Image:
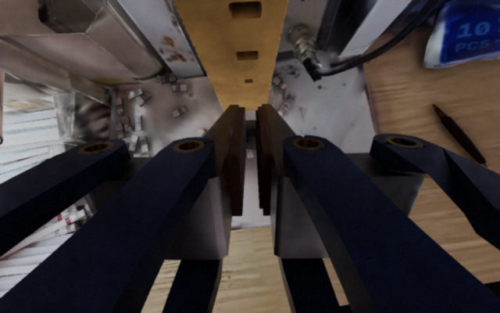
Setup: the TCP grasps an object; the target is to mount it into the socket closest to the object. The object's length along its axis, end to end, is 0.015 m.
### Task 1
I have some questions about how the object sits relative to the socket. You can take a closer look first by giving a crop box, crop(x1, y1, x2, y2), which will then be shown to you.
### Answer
crop(180, 30, 360, 210)
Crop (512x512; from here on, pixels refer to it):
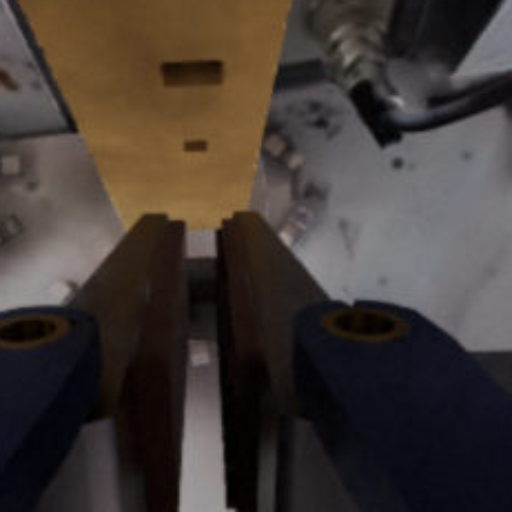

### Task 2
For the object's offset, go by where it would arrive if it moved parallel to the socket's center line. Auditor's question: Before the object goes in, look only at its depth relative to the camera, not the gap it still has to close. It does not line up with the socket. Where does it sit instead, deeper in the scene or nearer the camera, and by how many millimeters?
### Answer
Deeper in the scene, 3.2 mm

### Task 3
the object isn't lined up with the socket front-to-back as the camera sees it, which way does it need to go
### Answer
forward, toward the camera

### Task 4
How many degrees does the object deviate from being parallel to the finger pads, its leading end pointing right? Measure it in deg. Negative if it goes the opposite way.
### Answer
-1

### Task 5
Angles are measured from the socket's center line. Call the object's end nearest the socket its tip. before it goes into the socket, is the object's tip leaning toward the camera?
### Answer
yes

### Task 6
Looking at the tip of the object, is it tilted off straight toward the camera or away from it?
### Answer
Toward

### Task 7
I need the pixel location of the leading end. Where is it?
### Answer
(199, 258)

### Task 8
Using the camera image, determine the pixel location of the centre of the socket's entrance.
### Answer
(192, 74)

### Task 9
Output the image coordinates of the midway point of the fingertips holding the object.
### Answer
(201, 279)

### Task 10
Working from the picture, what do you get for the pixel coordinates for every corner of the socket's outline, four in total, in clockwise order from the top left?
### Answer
(156, 62), (226, 59), (225, 84), (160, 87)

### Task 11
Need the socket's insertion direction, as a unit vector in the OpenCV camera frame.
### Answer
[-0.04, -1.00, 0.08]

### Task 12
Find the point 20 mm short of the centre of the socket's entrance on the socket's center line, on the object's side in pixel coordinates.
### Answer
(196, 180)

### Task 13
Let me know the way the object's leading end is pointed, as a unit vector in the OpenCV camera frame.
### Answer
[-0.04, -1.00, 0.00]

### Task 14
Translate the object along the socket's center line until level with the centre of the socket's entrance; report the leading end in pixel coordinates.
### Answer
(192, 84)

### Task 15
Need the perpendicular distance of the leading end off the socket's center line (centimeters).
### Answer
0.32 cm
